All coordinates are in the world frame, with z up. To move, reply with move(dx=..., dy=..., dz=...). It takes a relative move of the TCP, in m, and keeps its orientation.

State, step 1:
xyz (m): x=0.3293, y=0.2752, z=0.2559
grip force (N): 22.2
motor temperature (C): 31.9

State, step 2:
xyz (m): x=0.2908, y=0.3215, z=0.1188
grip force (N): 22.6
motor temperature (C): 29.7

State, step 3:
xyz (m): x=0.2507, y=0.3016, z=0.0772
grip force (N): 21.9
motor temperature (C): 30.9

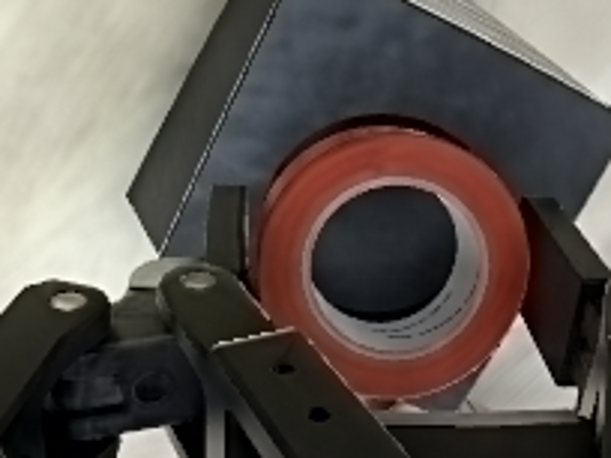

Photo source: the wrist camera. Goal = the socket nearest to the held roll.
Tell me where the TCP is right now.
x=0.2507, y=0.3016, z=0.0772

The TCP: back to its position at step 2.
move(dx=0.0401, dy=0.0199, dz=0.0416)

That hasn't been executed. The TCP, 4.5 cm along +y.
move(dx=0.0000, dy=0.0450, dz=0.0000)

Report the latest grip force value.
21.9 N
